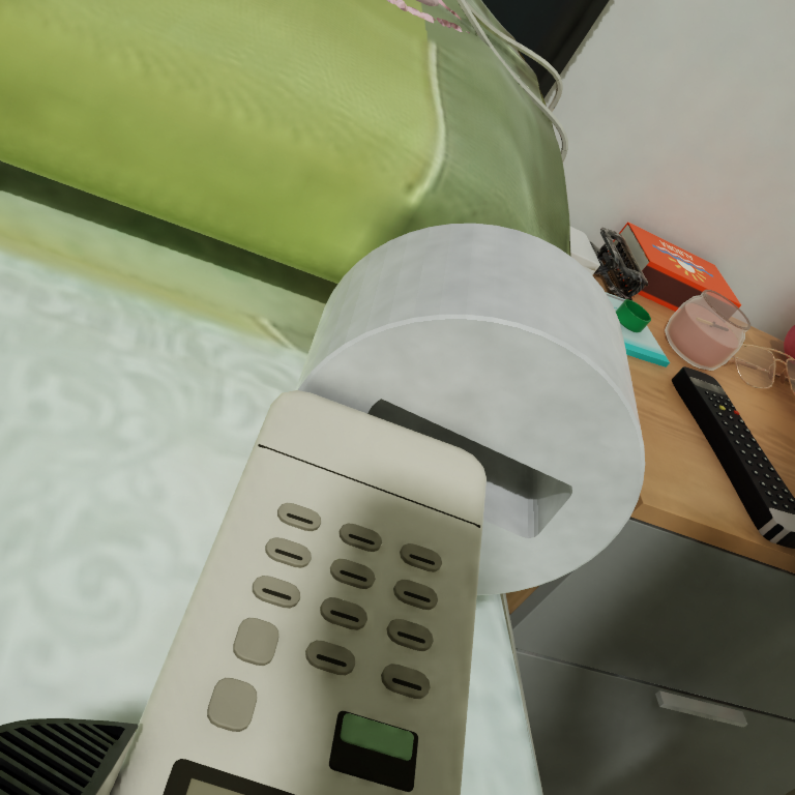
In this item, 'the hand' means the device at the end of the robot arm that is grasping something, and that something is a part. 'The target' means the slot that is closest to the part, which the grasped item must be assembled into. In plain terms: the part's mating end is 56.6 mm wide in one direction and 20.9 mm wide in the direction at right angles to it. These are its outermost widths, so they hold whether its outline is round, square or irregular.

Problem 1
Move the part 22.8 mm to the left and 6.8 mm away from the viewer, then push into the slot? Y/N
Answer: No. That move goes the wrong way. Turn the part 6° clockwise, as seen from its tail end. Shift the part 22.8 mm to the right and 6.8 mm away from the viewer. Then slide it straight in.
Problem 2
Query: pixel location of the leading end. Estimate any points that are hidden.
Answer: (374, 444)
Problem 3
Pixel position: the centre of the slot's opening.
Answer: (458, 472)
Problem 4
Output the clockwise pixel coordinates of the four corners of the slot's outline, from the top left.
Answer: (377, 396), (577, 488), (532, 541), (341, 457)
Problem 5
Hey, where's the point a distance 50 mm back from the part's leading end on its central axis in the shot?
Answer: (339, 591)
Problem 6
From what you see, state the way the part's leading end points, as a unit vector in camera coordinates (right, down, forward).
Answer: [0.13, -0.58, 0.80]
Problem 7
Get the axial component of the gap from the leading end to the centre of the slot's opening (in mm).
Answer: 1.7 mm
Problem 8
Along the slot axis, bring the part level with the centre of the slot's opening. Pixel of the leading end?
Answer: (375, 440)
